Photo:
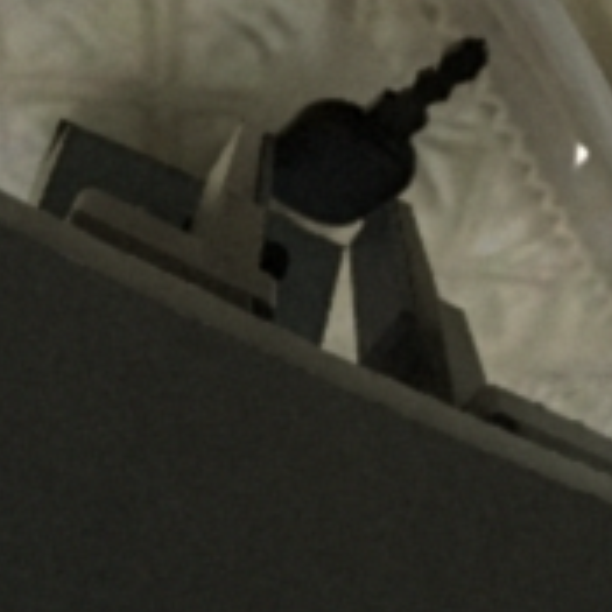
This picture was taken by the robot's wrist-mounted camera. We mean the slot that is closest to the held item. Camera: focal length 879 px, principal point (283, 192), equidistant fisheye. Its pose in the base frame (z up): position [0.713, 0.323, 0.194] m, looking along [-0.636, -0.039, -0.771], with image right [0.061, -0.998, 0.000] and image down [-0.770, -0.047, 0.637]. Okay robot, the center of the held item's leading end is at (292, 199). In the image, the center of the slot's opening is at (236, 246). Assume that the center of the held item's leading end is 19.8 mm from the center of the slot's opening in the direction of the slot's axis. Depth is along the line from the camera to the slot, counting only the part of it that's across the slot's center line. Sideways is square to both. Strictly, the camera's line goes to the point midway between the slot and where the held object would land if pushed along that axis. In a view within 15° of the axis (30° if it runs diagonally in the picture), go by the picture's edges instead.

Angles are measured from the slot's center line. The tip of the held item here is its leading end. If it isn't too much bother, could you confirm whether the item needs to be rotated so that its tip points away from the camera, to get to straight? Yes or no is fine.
Yes
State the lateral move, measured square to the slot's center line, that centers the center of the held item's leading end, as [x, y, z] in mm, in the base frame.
[-2.0, 4.1, 6.7]
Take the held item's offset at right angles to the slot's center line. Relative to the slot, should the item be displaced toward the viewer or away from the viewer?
Toward the viewer
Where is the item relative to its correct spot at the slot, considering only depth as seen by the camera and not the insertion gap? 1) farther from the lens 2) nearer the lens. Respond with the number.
1
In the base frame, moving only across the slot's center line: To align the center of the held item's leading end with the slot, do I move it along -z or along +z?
+z
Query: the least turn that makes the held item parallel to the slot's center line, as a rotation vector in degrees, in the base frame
[-2, -5, -1]
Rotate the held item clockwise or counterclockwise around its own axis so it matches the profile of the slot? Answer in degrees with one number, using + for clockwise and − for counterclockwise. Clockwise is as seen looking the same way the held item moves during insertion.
-7
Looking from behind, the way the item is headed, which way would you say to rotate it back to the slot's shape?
Counterclockwise.
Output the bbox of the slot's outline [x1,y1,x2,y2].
[181, 211, 289, 281]
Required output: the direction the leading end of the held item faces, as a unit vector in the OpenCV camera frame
[-0.45, 0.37, 0.81]
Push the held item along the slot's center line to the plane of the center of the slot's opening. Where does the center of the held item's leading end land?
(255, 222)
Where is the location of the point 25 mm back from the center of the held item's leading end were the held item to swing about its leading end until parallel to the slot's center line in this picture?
(349, 163)
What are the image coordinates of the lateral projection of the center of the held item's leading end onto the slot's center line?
(273, 225)
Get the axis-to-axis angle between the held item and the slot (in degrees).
6 deg
